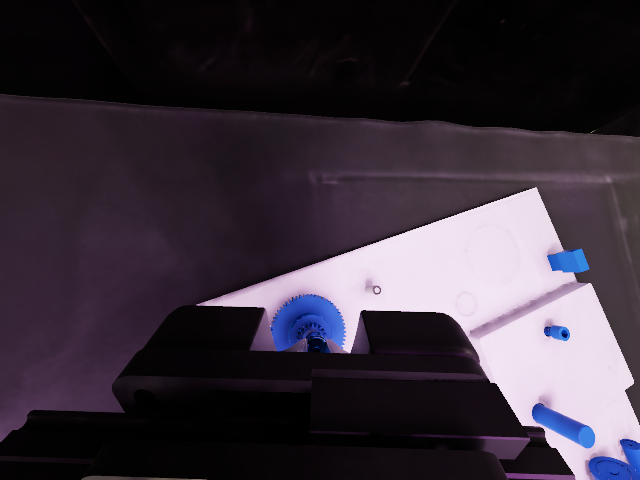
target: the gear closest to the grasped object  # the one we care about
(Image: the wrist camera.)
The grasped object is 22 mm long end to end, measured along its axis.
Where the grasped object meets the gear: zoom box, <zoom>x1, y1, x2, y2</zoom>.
<zoom>250, 300, 350, 400</zoom>
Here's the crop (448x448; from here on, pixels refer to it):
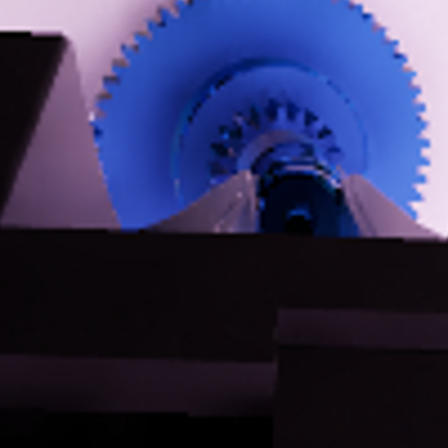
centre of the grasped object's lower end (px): (300, 209)
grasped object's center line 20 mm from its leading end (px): (297, 227)
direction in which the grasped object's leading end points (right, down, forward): [0.01, 0.29, 0.96]
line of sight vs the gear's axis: 16.5 degrees
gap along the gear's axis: 7.2 mm
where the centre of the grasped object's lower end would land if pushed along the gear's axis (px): (291, 197)
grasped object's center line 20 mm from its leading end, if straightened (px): (329, 248)

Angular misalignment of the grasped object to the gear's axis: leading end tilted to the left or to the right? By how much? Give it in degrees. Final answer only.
right, 11.5 degrees

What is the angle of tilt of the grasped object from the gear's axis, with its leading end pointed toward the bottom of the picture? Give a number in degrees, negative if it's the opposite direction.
7.6
